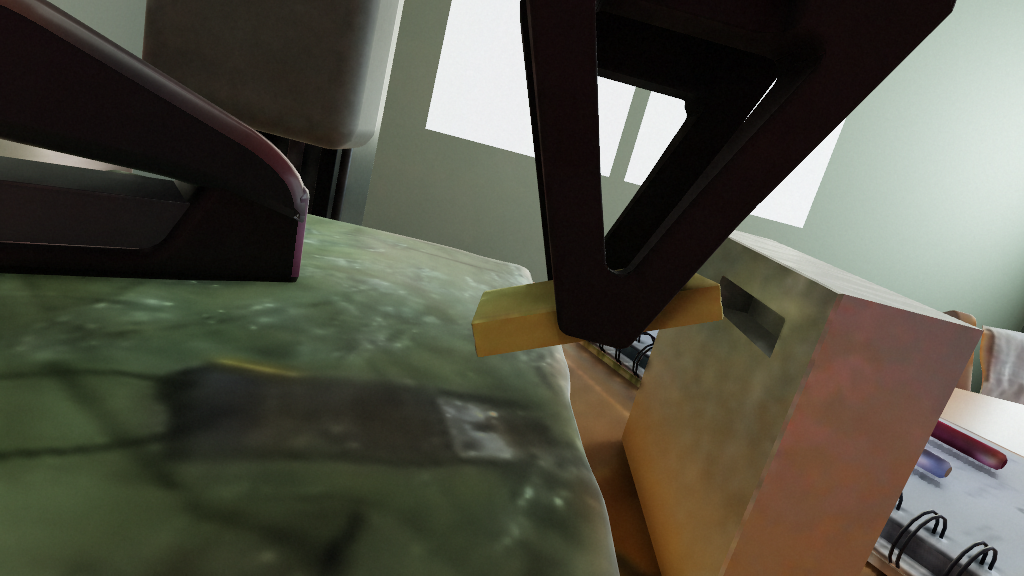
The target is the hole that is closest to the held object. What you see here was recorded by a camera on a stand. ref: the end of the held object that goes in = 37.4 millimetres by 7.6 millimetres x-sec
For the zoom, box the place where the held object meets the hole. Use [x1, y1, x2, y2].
[370, 10, 870, 510]
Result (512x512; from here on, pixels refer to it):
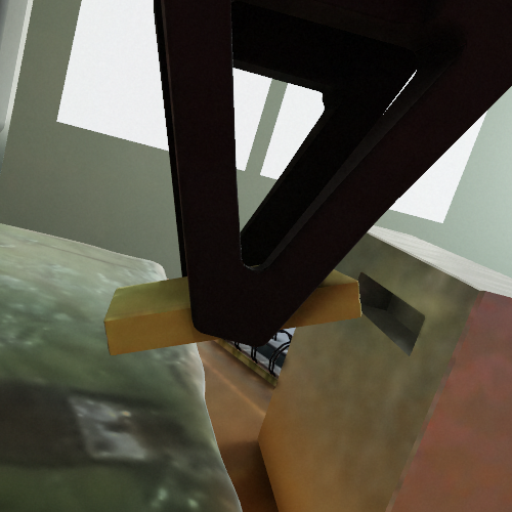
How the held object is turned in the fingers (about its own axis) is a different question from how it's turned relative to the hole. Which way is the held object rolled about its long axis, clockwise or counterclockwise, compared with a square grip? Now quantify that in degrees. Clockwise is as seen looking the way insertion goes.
0°
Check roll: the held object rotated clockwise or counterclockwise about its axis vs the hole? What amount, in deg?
5° counterclockwise
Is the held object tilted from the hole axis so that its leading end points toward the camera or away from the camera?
Toward
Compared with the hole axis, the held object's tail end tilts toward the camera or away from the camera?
Away
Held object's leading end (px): [333, 282]
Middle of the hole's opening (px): [382, 307]
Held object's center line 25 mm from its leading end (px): [223, 298]
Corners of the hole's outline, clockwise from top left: [361, 270], [426, 316], [409, 356], [349, 301]
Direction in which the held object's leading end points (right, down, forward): [0.99, -0.15, -0.03]
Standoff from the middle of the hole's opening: 12.6 mm
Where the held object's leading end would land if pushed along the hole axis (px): [386, 295]
